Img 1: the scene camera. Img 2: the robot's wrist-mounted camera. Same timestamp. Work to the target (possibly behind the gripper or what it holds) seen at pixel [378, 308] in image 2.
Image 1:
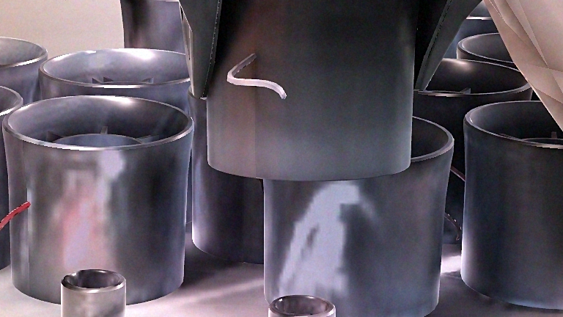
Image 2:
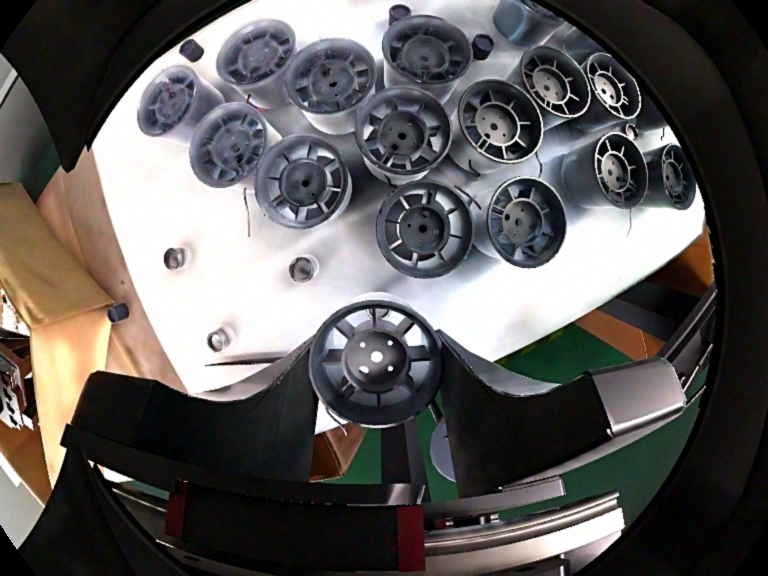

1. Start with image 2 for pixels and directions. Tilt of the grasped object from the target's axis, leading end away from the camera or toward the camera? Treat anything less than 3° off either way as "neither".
away
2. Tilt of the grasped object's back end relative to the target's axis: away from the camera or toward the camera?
toward
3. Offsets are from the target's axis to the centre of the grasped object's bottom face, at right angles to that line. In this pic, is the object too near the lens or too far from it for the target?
Too far
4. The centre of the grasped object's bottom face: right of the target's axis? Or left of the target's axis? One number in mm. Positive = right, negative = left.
-0.5
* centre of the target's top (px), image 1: (302, 305)
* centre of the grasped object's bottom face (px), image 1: (308, 162)
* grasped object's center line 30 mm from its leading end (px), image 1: (310, 46)
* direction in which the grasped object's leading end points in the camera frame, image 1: [-0.01, 0.98, 0.18]
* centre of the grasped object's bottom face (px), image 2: (377, 338)
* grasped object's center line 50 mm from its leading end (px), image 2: (376, 369)
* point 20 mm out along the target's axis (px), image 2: (378, 317)
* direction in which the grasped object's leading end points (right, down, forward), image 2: [-0.01, -0.09, 1.00]
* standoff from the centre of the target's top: 41.3 mm
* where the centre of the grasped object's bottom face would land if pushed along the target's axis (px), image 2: (377, 316)
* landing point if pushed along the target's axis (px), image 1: (303, 313)
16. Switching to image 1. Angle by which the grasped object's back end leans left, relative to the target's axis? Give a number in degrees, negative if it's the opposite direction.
1
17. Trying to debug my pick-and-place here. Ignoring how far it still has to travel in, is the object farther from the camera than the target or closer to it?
Closer
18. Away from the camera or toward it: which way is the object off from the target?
toward
